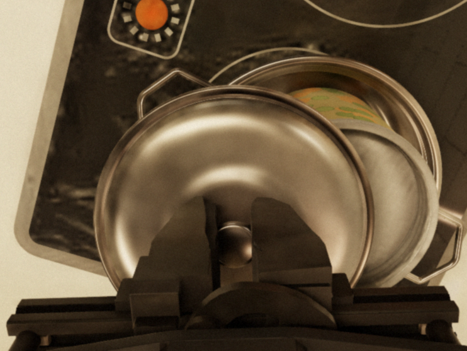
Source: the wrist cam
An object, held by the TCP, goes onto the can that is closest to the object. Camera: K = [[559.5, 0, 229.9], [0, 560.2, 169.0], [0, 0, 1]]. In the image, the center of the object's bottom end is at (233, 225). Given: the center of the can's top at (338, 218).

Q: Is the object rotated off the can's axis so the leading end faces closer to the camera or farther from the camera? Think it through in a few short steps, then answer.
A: Leading end at (233, 225)
10 mm back along its center line: (233, 236)
If it were straight, that would be at (234, 239)
The difference has a component of 2.6 px closer to the camera
At about 2.95 px/mm, that's 2.6 / 2.95 = 0.9 mm
Its back end leans asin(0.9 / 10) = 5° that way, so its leading end points farther from the camera
So: Farther

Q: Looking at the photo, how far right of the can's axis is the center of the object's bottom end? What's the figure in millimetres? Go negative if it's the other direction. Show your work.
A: Leading end at (233, 225), can at (338, 218)
Gap along the axis ≈ 4.4 mm
Pushed straight on, it lands at (233, 219)
Its miss has a component of 102.1 px left
Scale that way ≈ 3.03 px/mm
Offset = 102.1 / 3.03 = 33.7 mm
So: -33.7

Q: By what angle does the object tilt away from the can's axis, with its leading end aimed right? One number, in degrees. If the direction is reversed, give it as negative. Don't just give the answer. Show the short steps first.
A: Leading end at (233, 225)
10 mm back along its center line: (233, 236)
If it were straight, that would be at (234, 239)
The difference has a component of 0.6 px right
At about 3.24 px/mm, that's 0.6 / 3.24 = 0.2 mm
Its back end leans asin(0.2 / 10) = 1° that way, so its leading end points left
So: -1
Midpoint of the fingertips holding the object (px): (234, 236)
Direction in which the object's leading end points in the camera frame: [0.00, -0.25, 0.97]
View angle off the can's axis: 27°
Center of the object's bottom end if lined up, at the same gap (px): (340, 224)
